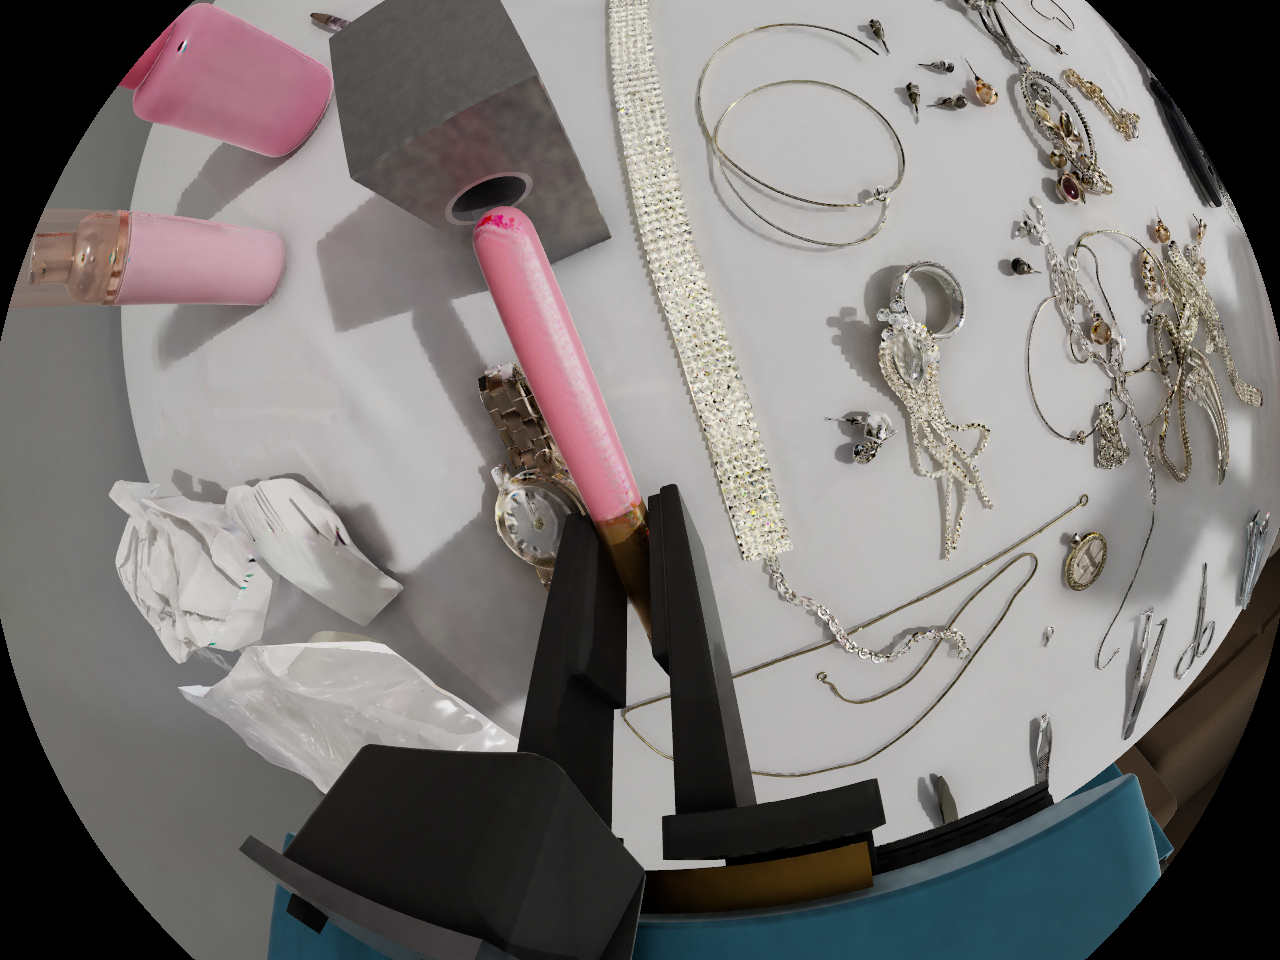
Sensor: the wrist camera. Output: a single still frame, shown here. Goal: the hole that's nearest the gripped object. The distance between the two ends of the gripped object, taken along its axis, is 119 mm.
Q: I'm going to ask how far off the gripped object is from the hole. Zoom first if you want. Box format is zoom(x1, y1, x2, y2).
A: zoom(310, 110, 670, 470)
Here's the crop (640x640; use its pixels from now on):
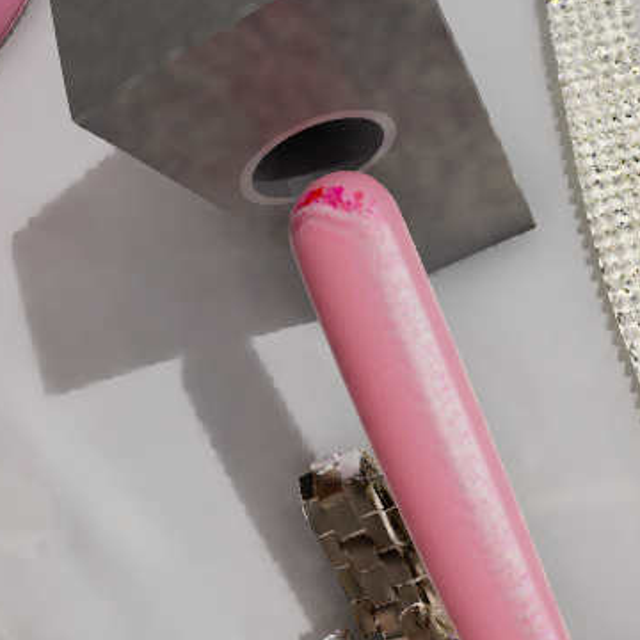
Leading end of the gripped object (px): (324, 177)
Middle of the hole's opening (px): (317, 158)
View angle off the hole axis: 59.0°
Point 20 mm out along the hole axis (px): (374, 307)
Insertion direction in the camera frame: [-0.37, -0.91, -0.16]
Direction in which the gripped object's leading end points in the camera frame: [-0.35, -0.86, -0.37]
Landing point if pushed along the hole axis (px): (322, 172)
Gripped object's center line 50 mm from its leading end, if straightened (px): (482, 575)
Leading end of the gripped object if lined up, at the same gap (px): (320, 164)

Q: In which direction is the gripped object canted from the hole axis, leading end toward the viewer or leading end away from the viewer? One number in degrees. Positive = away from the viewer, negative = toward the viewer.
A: -12.2

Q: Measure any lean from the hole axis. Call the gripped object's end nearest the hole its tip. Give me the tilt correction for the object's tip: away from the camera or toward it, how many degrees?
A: Away from the camera, 12.2°

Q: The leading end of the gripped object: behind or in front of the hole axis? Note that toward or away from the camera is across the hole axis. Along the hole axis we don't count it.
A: Behind

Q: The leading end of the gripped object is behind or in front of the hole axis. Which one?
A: Behind

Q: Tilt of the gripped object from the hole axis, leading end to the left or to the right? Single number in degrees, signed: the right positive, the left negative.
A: -1.2
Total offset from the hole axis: 3.3 mm
